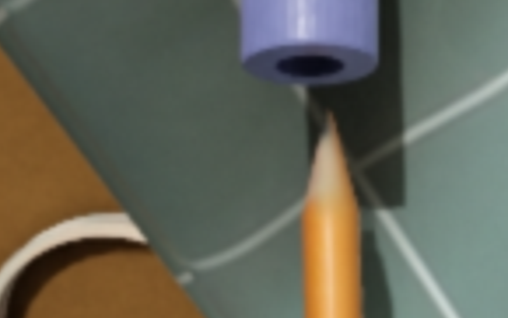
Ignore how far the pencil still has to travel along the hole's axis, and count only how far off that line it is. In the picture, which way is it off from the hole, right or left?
right

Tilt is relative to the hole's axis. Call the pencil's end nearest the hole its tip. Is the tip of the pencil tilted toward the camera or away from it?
away

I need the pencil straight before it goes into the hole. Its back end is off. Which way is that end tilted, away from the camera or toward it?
Toward the camera.

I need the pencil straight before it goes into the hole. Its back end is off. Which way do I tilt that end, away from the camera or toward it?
Away from the camera.

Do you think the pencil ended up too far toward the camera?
No

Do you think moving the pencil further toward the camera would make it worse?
No

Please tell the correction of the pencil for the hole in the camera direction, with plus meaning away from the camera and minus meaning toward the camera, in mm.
-6.0 mm
